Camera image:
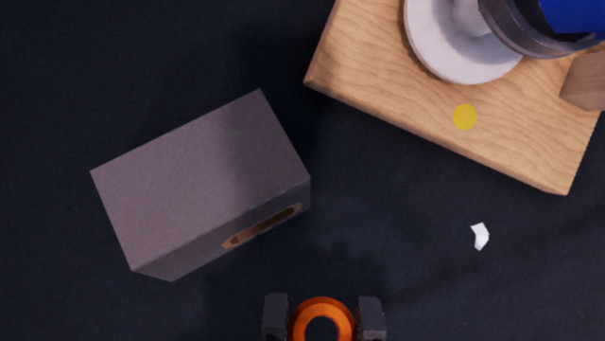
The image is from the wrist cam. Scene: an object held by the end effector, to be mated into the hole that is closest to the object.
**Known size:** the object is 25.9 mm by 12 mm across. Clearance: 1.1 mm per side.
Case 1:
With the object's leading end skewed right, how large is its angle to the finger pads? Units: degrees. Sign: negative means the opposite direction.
-30

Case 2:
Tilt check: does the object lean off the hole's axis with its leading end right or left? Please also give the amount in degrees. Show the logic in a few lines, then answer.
Leading end at [304, 301]
10 mm back along its center line: [317, 326]
If it were straight, that would be at [317, 325]
The difference has a component of 0.1 px left
At about 2.71 px/mm, that's 0.1 / 2.71 = 0.0 mm
Its tail end leans asin(0.0 / 10) = 0° that way
Answer: 0°

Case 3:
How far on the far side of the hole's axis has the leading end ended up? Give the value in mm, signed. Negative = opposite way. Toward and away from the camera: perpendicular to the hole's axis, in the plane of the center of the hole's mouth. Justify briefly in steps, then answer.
Leading end at [304, 301], hole at [262, 226]
Gap along the axis ≈ 32.7 mm
Pushed straight in, it lands at [265, 226]
Its miss has a component of 1.4 px away from the camera
Scale that way ≈ 0.54 px/mm
Offset = 1.4 / 0.54 = 2.6 mm
Answer: 2.6
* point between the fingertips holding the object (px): [322, 319]
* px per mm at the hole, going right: 2.6
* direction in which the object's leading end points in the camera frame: [-0.47, -0.84, 0.27]
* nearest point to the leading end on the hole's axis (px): [302, 302]
